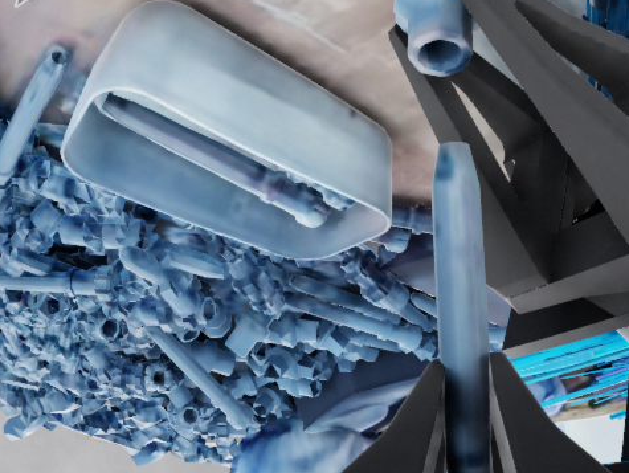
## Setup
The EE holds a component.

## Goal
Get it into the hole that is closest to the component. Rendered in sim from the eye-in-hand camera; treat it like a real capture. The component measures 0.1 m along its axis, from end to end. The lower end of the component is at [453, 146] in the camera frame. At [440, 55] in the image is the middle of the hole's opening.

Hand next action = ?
Tilt the component's rear end 20° towards the camera, pivoting on its leading end. Move the component 2.3 mm left and 6.0 mm towards the camera. Then slide it straight in.
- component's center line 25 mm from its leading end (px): [459, 261]
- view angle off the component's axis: 75°
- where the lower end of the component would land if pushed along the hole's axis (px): [450, 72]
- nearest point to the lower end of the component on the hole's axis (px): [442, 130]
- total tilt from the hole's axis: 20°
